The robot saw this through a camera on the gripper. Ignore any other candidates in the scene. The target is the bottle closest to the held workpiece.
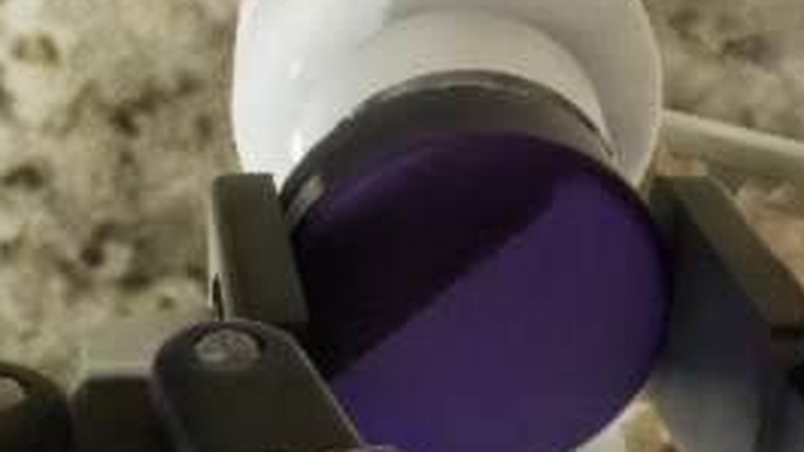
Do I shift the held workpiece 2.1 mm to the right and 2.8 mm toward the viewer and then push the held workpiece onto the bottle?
No. Tilt the held workpiece's back end 8 deg to the left and 3 deg away from the viewer, pivoting on its leading end. Then make that move, and slide it straight on.
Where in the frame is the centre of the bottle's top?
(459, 213)
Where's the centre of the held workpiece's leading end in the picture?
(444, 257)
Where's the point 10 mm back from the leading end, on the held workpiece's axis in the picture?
(465, 304)
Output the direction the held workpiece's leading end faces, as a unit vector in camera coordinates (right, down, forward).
[-0.05, -0.46, 0.89]
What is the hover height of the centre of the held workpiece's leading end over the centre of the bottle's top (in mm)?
4.0 mm
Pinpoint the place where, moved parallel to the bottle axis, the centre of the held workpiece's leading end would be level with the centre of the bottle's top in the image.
(442, 238)
